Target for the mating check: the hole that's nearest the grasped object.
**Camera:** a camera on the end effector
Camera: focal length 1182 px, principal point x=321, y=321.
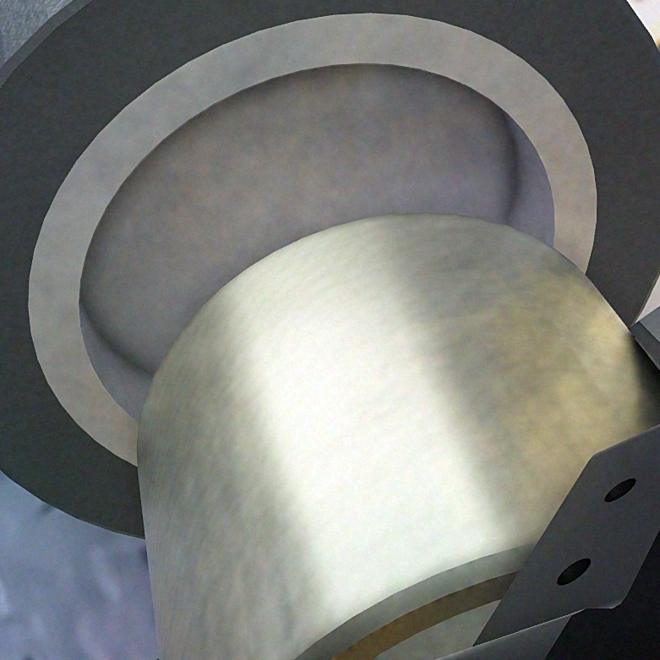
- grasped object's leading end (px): x=386, y=431
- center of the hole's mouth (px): x=326, y=287
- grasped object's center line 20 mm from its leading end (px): x=425, y=527
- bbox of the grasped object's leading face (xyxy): [136, 208, 621, 610]
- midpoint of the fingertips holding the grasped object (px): x=452, y=544
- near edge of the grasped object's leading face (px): x=298, y=233
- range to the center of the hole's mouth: 16.9 cm
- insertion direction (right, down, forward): [-0.27, -0.62, 0.74]
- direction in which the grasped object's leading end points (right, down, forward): [-0.20, -0.53, 0.83]
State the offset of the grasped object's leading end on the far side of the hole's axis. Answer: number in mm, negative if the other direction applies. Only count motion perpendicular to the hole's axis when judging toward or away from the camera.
13
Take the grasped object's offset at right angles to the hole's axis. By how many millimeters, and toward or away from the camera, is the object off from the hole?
13 mm away from the camera.
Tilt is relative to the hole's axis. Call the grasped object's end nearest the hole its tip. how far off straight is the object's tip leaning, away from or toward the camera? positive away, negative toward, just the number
+8°
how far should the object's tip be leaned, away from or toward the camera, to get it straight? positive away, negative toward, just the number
-8°
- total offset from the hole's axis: 13 mm
